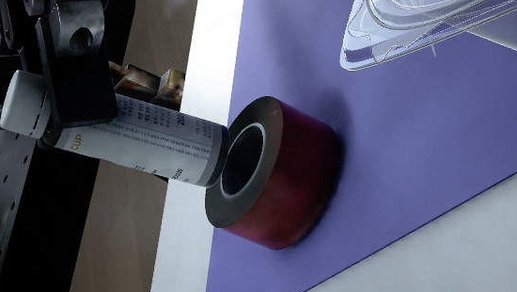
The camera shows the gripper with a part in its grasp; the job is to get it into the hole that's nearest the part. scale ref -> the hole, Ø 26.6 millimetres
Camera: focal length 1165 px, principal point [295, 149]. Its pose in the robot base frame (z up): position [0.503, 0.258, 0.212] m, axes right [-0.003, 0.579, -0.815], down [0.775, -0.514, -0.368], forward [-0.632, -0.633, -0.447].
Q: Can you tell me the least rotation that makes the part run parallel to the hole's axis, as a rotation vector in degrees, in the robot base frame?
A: [-10, -1, 0]
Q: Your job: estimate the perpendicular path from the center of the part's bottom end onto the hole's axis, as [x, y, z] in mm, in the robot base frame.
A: [1.0, 4.6, 0.0]
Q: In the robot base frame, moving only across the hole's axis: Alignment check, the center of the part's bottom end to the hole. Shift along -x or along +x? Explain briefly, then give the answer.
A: Move toward the bottom of the picture ≈ -2.4 mm, along [0.73, -0.68, 0.00]
Move to the far side ≈ -4.0 mm, along [-0.68, -0.73, 0.00]
x: -2.4 × 0.73 + -4.0 × -0.68 = 1.0 mm
Answer: +x
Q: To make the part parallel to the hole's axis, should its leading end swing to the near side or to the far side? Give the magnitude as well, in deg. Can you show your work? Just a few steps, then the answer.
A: If it were straight, the part would be seen about 67° from end-on
It's seen about 74° from end-on
Its rear end leans 74 - 67 = 7° to the far side, so its leading end points to the near side
Answer: 7 degrees to the far side
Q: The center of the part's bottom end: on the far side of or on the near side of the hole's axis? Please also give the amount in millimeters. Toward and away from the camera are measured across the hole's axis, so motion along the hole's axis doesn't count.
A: 4.0 mm to the far side
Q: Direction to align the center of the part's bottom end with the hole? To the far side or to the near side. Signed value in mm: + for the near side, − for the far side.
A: 4.0
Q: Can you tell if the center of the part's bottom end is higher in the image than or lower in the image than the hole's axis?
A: lower
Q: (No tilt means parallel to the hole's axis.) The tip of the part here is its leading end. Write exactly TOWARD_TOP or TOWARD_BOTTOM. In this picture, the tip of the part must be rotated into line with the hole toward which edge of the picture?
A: TOWARD_BOTTOM
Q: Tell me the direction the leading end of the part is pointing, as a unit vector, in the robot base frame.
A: [-0.01, 0.17, -0.98]
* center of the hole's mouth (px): [242, 160]
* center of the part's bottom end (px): [219, 157]
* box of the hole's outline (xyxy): [222, 126, 263, 194]
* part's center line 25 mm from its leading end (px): [154, 139]
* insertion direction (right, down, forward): [0.82, 0.37, 0.45]
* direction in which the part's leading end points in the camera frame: [0.90, 0.26, 0.34]
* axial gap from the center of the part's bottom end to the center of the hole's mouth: 7.2 mm
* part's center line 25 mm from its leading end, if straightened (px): [159, 132]
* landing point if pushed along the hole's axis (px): [235, 164]
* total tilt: 10 degrees
